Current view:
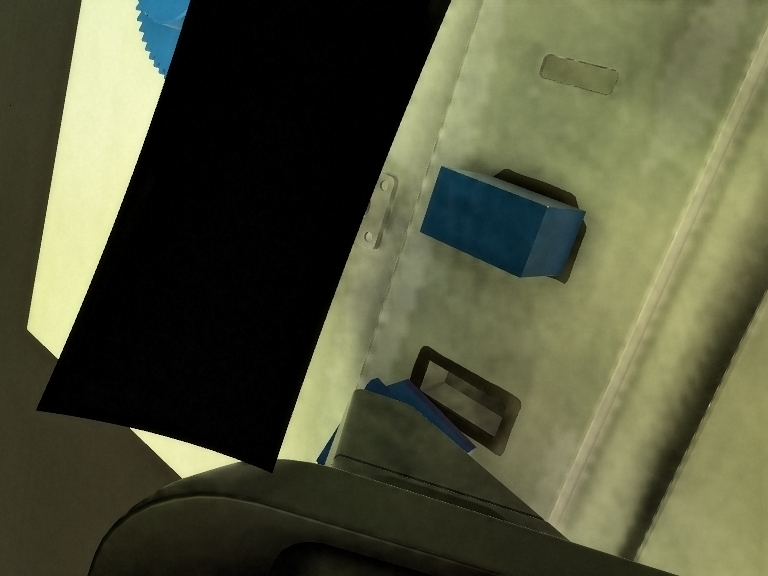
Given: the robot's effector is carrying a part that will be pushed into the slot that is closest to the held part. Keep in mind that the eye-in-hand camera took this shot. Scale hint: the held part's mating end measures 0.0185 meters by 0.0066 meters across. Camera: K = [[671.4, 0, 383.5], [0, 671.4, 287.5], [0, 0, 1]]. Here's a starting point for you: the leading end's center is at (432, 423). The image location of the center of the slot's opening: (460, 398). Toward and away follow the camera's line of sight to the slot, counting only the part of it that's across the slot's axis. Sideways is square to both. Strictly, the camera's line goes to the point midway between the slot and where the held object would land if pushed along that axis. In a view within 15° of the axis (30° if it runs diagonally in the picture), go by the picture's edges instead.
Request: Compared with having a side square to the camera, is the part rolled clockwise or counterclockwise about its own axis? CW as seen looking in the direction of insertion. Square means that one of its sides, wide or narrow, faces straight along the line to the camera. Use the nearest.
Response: Counterclockwise
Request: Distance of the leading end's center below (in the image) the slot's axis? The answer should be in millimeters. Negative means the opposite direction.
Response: 2.9
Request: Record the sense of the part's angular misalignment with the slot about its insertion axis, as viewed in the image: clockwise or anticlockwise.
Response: clockwise
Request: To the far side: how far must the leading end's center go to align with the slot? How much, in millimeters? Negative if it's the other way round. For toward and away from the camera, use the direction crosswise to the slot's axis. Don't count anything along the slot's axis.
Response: -2.3
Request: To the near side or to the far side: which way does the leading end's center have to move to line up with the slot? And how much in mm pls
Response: Near side, 2.3 mm
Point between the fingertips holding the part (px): (370, 438)
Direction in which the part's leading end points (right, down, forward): [0.58, -0.08, 0.81]
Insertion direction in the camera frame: [0.60, -0.04, 0.80]
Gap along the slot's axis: 8.5 mm
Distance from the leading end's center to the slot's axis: 3.7 mm
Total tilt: 3 degrees
